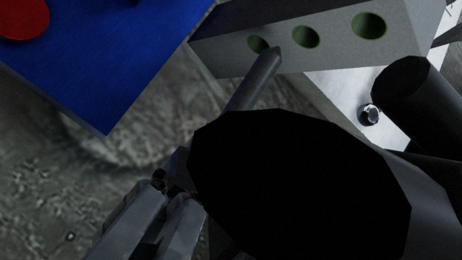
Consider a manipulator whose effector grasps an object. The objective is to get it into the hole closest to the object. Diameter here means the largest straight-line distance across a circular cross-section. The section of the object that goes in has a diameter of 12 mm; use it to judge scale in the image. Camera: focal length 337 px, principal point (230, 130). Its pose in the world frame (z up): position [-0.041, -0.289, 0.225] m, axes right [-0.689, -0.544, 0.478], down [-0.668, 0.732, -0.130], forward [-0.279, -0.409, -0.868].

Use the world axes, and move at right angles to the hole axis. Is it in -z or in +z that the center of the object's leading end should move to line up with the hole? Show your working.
Move right ≈ 9.4 mm, along [-0.93, -0.07, 0.35]
Move away from the camera ≈ -1.9 mm, along [-0.35, -0.03, -0.94]
z: 9.4 × 0.35 + -1.9 × -0.94 = 5.1 mm
So: +z

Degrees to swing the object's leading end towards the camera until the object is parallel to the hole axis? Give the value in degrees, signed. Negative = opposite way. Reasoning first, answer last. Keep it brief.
Leading end at (278, 47)
30 mm back along its center line: (247, 94)
If it were straight, that would be at (250, 90)
The difference has a component of 6.8 px away from the camera
At about 1.03 px/mm, that's 6.8 / 1.03 = 6.6 mm
Its rear end leans asin(6.6 / 30) = 13° that way, so its leading end points towards the camera
So: -13

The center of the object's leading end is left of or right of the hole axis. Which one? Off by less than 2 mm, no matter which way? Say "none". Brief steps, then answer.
Leading end at (278, 47), hole at (306, 37)
Gap along the axis ≈ 13.0 mm
Pushed straight in, it lands at (289, 30)
Its miss has a component of 18.0 px left
Scale that way ≈ 1.91 px/mm
Offset = 18.0 / 1.91 = 9.4 mm
So: left

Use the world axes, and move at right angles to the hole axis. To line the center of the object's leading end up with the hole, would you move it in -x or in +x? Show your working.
Move right ≈ 9.4 mm, along [-0.93, -0.07, 0.35]
Move away from the camera ≈ -1.9 mm, along [-0.35, -0.03, -0.94]
x: 9.4 × -0.93 + -1.9 × -0.35 = -8.1 mm
So: -x

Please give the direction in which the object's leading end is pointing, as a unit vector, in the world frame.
[0.13, -0.97, 0.21]

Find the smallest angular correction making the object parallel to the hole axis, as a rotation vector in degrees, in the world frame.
[12, 1, -4]

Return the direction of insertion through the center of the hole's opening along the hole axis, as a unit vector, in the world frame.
[0.07, -1.00, 0.00]

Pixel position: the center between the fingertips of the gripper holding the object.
(205, 150)

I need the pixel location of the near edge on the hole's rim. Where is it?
(311, 28)

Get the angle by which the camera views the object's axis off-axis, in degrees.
64 degrees

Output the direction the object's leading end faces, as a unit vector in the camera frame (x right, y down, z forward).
[0.54, -0.83, 0.17]

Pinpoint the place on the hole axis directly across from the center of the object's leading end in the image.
(295, 54)
